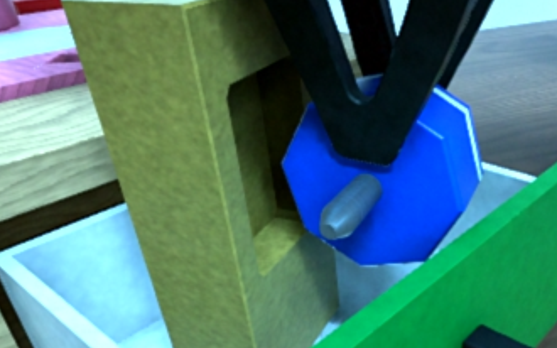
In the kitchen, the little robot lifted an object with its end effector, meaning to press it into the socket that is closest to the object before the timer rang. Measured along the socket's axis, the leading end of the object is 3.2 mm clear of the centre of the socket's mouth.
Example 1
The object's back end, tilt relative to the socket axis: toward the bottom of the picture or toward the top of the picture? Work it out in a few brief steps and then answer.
Leading end at [313, 180]
30 mm back along its center line: [413, 164]
If it were straight, that would be at [417, 195]
The difference has a component of 29.5 px toward the top of the picture
At about 3.95 px/mm, that's 29.5 / 3.95 = 7.5 mm
Its back end leans asin(7.5 / 30) = 14° that way, so its leading end points toward the bottom of the picture
Answer: up
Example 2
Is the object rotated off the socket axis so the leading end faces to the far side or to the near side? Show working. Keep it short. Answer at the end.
If it were straight, the object would be seen about 64° from end-on
It's seen about 58° from end-on
Its back end leans 64 - 58 = 6° to the near side, so its leading end points to the far side
Answer: far side
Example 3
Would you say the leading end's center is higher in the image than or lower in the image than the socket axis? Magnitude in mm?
2.1 mm lower
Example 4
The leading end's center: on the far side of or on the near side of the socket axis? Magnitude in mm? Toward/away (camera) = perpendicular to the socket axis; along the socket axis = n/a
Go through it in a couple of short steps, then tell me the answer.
Leading end at [313, 180], socket at [278, 166]
Gap along the axis ≈ 3.2 mm
Pushed straight in, it lands at [302, 178]
Its miss has a component of 25.4 px to the far side
Scale that way ≈ 1.84 px/mm
Offset = 25.4 / 1.84 = 13.8 mm
Answer: 13.8 mm to the far side
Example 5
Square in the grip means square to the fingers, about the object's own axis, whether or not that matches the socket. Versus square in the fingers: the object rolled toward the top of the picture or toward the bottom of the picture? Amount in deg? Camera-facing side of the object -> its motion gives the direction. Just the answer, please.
1 degree up
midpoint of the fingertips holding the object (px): [380, 132]
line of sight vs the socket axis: 60 degrees
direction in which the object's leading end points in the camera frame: [-0.90, 0.08, 0.42]
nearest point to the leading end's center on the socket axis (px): [289, 168]
